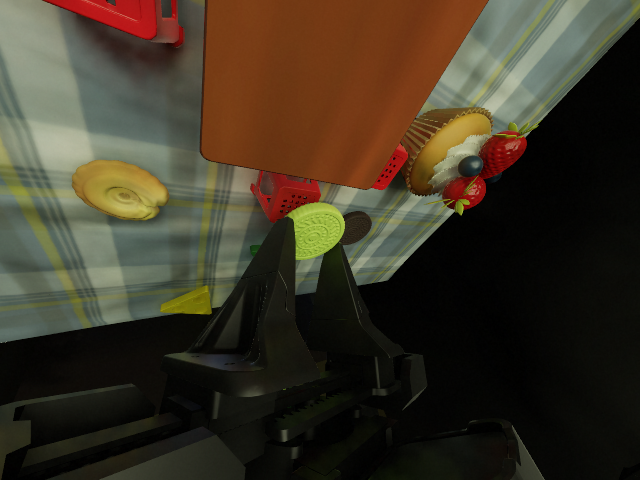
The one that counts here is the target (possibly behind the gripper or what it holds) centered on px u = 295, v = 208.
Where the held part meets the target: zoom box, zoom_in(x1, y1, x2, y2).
zoom_in(250, 160, 360, 270)
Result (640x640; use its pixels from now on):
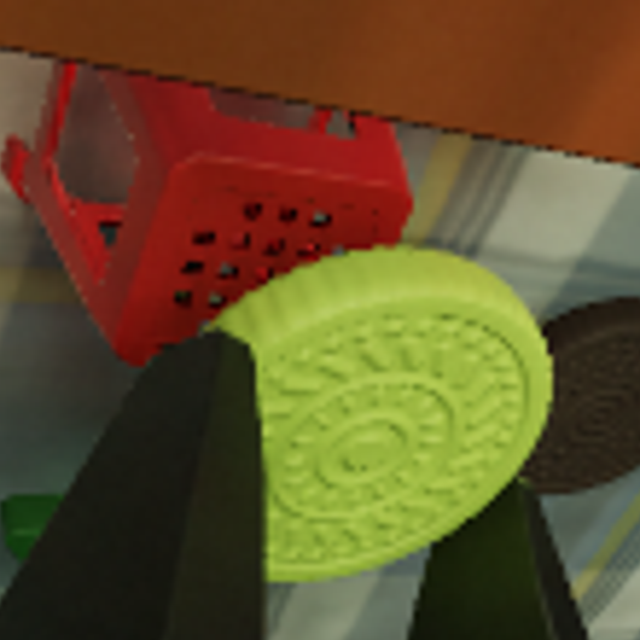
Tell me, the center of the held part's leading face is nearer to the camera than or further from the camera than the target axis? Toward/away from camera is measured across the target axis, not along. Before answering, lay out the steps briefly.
Leading end at (343, 405), target at (264, 279)
Gap along the axis ≈ 11.8 mm
Pushed straight on, it lands at (312, 334)
Its miss has a component of 69.5 px further from the camera
Scale that way ≈ 6.49 px/mm
Offset = 69.5 / 6.49 = 10.7 mm
Answer: Further
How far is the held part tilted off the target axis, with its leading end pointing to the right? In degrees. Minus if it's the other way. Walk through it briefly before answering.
Leading end at (343, 405)
10 mm back along its center line: (374, 471)
If it were straight, that would be at (373, 471)
The difference has a component of 1.0 px to the right
At about 9.55 px/mm, that's 1.0 / 9.55 = 0.1 mm
Its rear end leans asin(0.1 / 10) = 1° that way, so its leading end points to the left
Answer: -1
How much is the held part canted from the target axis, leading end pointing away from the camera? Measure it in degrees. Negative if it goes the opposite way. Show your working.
If it were straight, the held part would be seen about 49° from end-on
It's seen about 50° from end-on
Its rear end leans 50 - 49 = 1° further from the camera, so its leading end points nearer to the camera
Answer: -1
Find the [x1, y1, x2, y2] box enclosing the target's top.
[103, 146, 428, 383]
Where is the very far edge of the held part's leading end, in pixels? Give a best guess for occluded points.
(389, 512)
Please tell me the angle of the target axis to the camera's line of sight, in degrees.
43
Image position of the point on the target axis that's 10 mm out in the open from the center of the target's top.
(290, 340)
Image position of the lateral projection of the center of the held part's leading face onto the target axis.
(295, 352)
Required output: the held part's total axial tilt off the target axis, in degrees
1
